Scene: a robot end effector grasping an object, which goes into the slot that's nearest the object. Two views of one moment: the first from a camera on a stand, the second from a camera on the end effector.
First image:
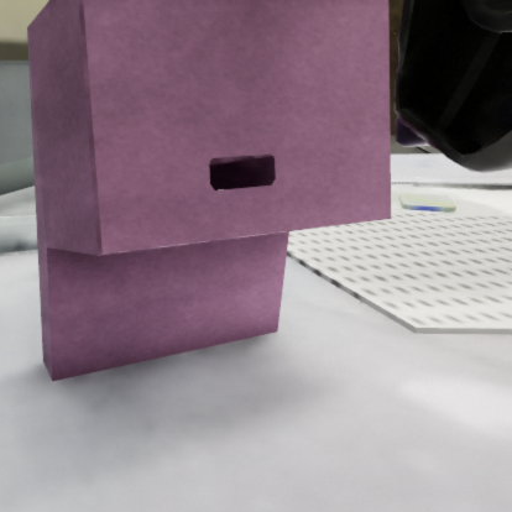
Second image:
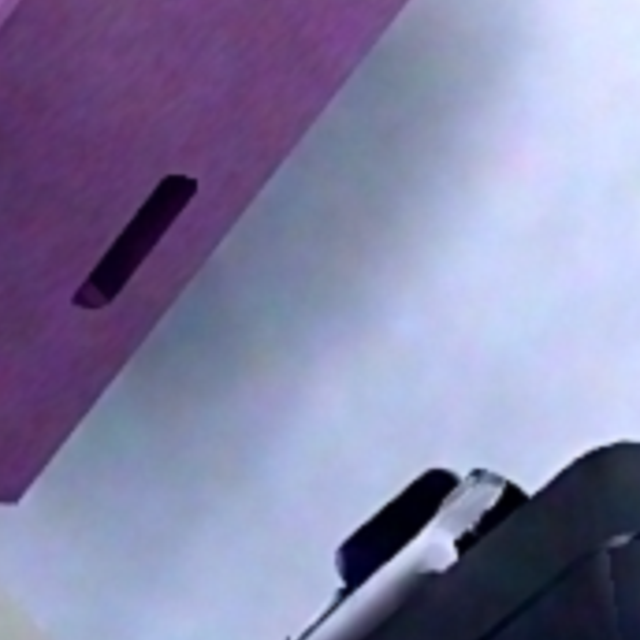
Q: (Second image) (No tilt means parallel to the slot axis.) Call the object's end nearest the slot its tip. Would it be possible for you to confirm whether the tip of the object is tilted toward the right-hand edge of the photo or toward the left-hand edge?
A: It is tilted toward the right-hand edge.
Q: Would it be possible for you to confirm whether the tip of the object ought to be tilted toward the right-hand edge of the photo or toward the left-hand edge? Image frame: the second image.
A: It ought to be tilted toward the left-hand edge.
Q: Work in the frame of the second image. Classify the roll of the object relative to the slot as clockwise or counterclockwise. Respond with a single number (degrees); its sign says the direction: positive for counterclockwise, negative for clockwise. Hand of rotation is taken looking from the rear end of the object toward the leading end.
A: -1
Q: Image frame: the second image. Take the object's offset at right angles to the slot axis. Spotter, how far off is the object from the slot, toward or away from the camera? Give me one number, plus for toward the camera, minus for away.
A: +2.4 mm
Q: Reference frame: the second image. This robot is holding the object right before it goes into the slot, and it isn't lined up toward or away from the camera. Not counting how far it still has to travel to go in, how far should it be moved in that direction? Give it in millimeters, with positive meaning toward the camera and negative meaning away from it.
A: -2.4 mm
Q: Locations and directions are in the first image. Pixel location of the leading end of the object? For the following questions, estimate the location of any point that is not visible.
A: (433, 129)
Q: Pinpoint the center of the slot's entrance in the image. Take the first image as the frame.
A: (243, 172)
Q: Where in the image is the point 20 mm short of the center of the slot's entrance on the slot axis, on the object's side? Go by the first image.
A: (333, 160)
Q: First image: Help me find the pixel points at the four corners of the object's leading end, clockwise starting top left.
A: (387, 115), (477, 110), (477, 142), (388, 148)
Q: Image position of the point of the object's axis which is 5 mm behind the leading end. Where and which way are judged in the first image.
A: (471, 122)
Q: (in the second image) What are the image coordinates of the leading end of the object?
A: (390, 507)
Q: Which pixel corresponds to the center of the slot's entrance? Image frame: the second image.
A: (135, 243)
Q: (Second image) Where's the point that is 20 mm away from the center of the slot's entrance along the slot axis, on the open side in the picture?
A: (285, 398)
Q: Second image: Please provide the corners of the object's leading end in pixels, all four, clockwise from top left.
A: (322, 554), (436, 457), (457, 460), (345, 556)
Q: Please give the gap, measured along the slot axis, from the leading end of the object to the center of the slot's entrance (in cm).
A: 3.41 cm
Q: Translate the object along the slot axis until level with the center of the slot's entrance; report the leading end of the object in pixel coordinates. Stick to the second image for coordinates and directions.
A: (126, 233)
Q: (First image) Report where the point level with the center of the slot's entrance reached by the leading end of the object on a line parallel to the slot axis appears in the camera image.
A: (245, 159)
